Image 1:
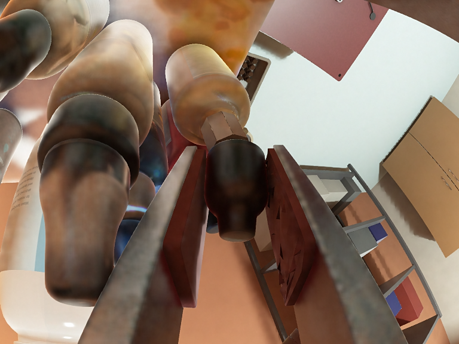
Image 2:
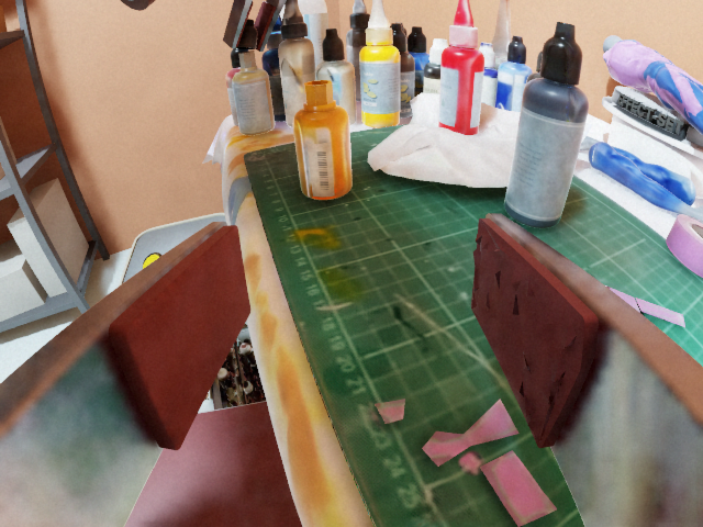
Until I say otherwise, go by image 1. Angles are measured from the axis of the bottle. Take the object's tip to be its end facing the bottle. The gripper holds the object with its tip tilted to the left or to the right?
The tip is tilted to the right.
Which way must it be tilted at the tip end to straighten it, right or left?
left
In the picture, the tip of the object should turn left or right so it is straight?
left
